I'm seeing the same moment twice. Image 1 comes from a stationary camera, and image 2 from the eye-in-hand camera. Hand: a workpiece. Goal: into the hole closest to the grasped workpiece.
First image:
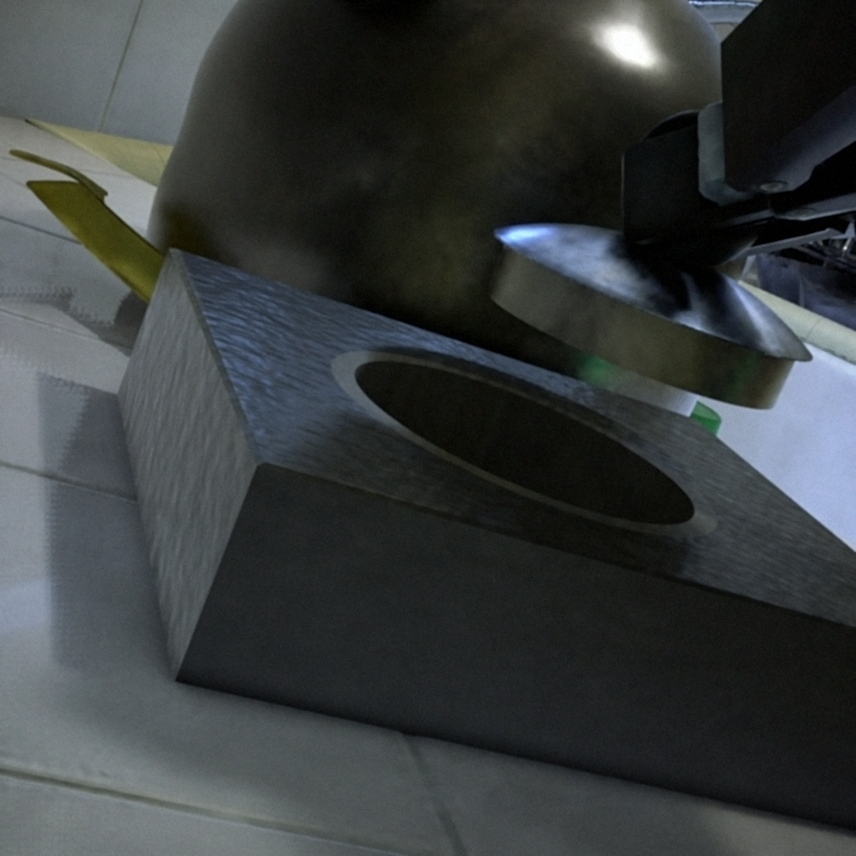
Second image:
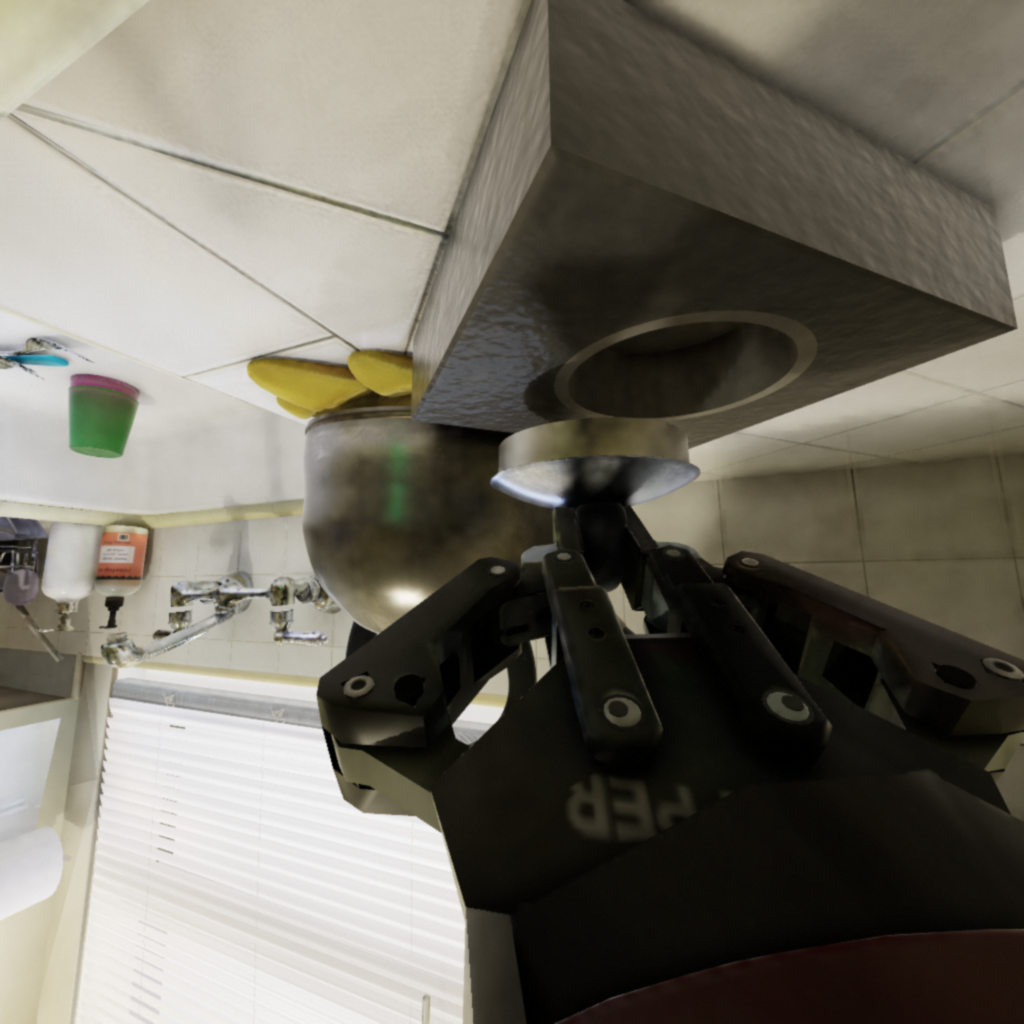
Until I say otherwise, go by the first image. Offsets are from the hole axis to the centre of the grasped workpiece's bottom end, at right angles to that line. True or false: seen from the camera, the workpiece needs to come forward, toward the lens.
True
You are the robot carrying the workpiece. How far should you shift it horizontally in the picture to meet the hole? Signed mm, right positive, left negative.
-12.7 mm
